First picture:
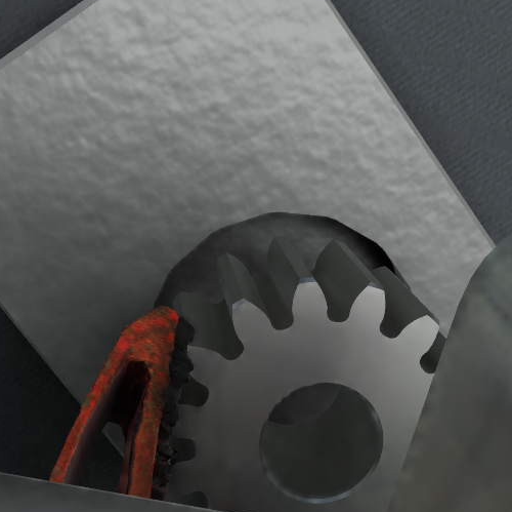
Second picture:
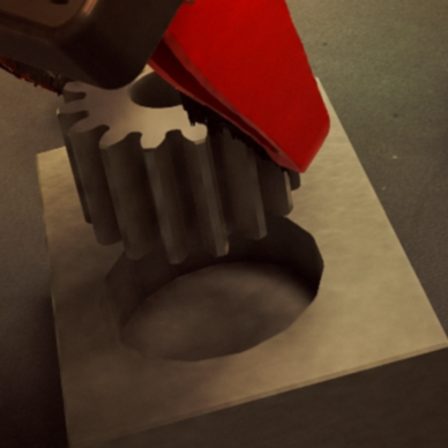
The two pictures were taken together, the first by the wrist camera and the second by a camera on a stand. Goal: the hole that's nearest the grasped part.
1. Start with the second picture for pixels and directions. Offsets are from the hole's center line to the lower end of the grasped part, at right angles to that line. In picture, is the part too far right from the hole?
Yes
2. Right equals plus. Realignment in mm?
-1 mm
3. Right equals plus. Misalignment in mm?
1 mm
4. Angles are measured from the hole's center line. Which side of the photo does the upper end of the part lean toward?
The right.
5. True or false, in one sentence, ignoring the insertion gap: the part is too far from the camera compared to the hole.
True, it is too far from the camera.
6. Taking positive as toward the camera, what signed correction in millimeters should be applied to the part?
+3 mm
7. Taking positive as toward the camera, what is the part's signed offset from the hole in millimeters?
-3 mm
